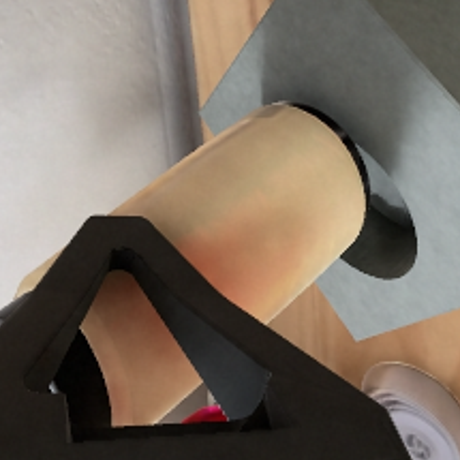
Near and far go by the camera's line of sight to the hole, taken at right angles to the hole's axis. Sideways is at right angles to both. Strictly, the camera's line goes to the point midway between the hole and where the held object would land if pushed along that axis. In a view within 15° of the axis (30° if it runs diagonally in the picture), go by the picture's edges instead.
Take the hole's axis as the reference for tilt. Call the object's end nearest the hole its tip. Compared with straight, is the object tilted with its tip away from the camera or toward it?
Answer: It's tilted with its tip away from the camera.
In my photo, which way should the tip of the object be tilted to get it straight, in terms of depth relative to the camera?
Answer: Toward the camera
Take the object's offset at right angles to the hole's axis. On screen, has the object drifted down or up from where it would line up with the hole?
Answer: Up
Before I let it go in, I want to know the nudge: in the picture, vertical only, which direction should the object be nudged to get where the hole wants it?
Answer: Down
